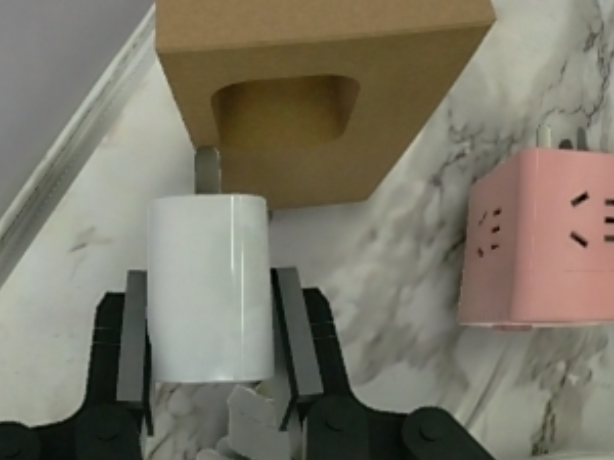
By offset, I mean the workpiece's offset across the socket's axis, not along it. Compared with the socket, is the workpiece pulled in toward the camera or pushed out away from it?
Pushed out
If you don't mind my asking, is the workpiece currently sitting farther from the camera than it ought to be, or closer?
farther
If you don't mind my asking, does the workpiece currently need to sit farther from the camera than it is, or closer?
closer
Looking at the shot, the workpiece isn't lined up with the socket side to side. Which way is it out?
Left
